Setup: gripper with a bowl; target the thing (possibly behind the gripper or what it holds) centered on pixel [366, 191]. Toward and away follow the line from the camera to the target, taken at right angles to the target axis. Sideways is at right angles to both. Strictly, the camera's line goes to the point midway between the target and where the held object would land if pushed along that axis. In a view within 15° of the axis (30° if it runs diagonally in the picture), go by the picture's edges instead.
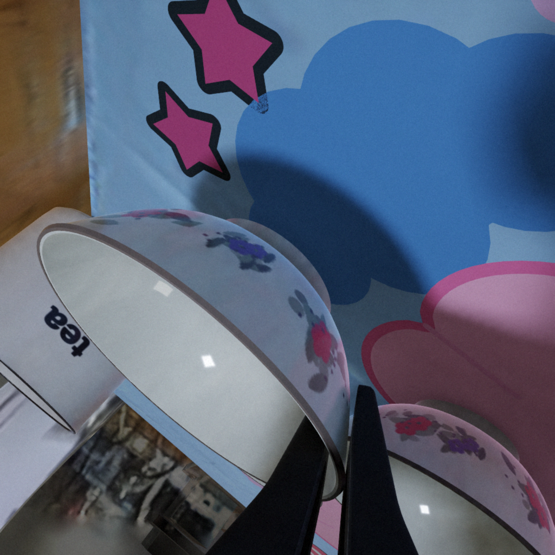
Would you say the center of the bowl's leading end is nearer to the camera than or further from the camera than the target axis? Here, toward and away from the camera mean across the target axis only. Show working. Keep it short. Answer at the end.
Leading end at (268, 276), target at (366, 191)
Gap along the axis ≈ 24.6 mm
Pushed straight on, it lands at (317, 222)
Its miss has a component of 55.1 px further from the camera
Scale that way ≈ 2.31 px/mm
Offset = 55.1 / 2.31 = 23.9 mm
Answer: Further
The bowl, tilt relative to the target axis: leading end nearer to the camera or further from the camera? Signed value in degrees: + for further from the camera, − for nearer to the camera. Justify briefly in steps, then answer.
If it were straight, the bowl would be seen about 62° from end-on
It's seen about 61° from end-on
Its rear end leans 62 - 61 = 1° nearer to the camera, so its leading end points further from the camera
Answer: 1
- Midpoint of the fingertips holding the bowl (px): (346, 400)
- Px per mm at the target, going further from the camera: 2.7
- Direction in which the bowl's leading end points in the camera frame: [0.57, -0.65, 0.49]
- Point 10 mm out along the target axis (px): (346, 214)
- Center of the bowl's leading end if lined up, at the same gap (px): (314, 252)
